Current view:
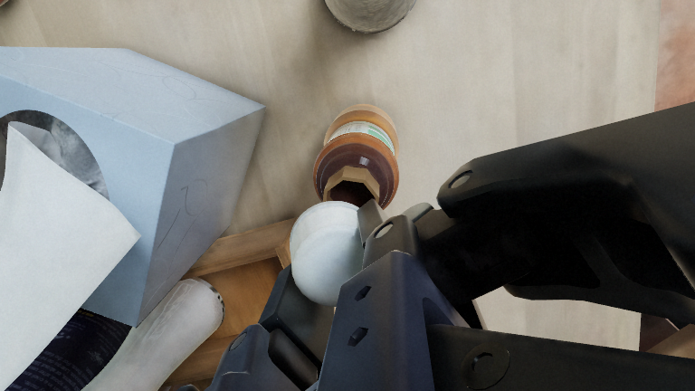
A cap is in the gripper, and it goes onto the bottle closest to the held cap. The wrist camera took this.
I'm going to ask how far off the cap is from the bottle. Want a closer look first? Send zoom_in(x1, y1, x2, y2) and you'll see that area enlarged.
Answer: zoom_in(230, 160, 420, 350)
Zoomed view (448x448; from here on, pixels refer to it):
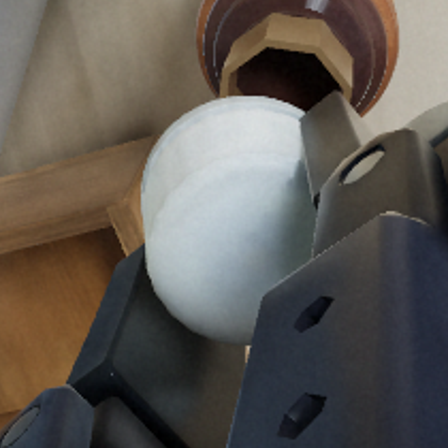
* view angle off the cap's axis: 26.3°
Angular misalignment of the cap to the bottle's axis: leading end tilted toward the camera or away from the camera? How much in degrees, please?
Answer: 3.8° away
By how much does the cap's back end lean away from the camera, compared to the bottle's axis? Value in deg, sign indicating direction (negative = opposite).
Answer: -3.8
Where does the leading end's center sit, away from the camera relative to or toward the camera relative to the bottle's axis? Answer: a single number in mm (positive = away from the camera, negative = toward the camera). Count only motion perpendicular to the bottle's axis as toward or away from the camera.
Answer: 3.2
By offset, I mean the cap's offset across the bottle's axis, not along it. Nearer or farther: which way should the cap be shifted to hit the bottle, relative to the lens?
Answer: Nearer
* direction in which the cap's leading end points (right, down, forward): [-0.11, -0.32, 0.94]
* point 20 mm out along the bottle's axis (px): (273, 151)
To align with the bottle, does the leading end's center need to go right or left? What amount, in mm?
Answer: 2.9 mm right
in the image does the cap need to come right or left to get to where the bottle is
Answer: right
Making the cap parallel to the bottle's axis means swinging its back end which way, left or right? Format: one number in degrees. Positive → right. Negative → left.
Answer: -10.8
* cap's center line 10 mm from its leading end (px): (249, 223)
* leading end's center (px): (244, 191)
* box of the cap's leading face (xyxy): [141, 94, 344, 280]
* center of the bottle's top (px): (283, 104)
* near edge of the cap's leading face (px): (265, 96)
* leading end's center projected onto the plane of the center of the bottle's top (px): (263, 116)
